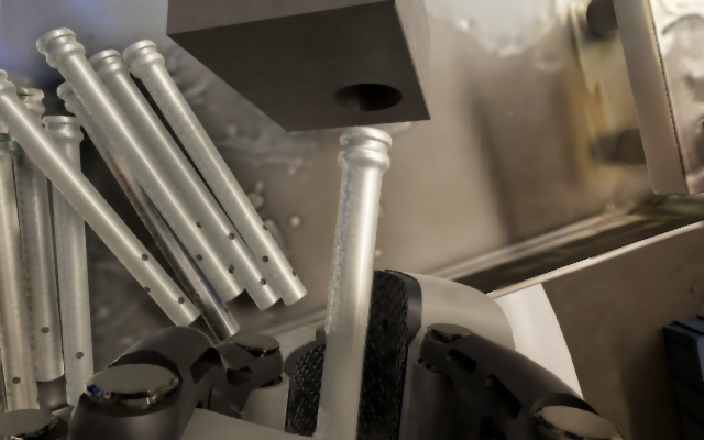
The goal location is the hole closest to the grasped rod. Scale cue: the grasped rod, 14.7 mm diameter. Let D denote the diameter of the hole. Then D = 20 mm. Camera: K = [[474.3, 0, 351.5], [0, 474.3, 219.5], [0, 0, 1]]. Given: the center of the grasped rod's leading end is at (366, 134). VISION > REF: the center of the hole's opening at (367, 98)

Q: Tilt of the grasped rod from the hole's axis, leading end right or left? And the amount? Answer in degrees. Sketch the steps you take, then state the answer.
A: Leading end at (366, 134)
50 mm back along its center line: (347, 312)
If it were straight, that would be at (366, 313)
The difference has a component of 18.6 px left
At about 3.71 px/mm, that's 18.6 / 3.71 = 5.0 mm
Its back end leans asin(5.0 / 50) = 6° that way, so its leading end points right
Answer: right, 6 degrees
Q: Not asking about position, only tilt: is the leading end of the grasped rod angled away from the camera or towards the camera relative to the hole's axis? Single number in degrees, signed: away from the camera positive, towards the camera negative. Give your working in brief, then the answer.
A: If it were straight, the grasped rod would be seen about 72° from end-on
It's seen about 71° from end-on
Its back end leans 72 - 71 = 1° towards the camera, so its leading end points away from the camera
Answer: 1
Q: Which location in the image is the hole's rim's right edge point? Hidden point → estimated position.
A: (402, 97)
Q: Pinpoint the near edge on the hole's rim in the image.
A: (367, 83)
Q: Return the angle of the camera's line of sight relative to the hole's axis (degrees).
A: 67 degrees
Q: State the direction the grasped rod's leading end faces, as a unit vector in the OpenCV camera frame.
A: [0.11, -0.98, 0.15]
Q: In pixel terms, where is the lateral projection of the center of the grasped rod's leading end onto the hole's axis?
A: (367, 135)
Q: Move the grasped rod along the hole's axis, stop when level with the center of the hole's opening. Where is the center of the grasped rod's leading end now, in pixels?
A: (366, 97)
